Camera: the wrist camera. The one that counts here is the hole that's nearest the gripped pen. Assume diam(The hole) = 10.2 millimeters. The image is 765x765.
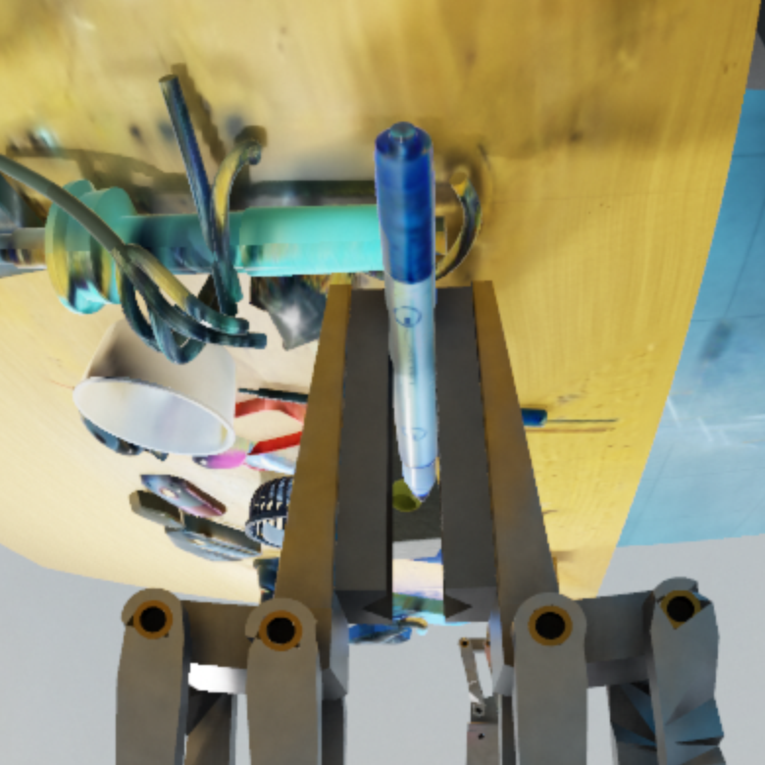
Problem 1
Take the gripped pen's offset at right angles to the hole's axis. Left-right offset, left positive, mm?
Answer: -5.1 mm
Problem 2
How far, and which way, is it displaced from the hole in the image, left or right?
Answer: 5.1 mm right
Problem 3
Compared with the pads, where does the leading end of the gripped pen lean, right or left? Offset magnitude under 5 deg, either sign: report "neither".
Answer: neither
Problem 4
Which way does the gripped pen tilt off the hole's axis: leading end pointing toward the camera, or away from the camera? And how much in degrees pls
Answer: 5.5 deg toward
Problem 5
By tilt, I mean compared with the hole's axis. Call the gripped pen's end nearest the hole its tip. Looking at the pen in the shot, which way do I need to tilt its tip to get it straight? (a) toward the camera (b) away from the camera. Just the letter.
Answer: b
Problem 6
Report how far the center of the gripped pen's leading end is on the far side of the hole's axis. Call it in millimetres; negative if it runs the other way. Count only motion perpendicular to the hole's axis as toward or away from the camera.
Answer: -6.9
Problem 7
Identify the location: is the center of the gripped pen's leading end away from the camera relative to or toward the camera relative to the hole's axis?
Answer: Toward
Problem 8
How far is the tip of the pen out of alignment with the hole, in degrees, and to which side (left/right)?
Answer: 10.4 degrees, right
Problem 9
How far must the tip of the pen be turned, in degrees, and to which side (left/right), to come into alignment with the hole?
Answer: 10.4 degrees, left
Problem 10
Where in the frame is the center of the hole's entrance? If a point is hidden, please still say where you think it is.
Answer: (405,495)
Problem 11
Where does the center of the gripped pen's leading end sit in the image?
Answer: (421,500)
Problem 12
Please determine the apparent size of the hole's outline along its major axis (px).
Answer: 32
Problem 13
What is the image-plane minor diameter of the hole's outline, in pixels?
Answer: 29
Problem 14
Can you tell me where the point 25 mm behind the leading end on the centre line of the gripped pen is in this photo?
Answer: (419,458)
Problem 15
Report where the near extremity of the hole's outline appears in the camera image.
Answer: (400,509)
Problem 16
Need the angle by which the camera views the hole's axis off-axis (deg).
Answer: 19.5
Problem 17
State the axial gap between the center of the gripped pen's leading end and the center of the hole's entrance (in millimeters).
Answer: 19.6
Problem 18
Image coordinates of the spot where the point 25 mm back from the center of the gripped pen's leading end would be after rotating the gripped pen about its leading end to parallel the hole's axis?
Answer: (433,471)
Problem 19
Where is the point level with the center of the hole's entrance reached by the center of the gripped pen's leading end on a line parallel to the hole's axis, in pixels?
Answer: (414,519)
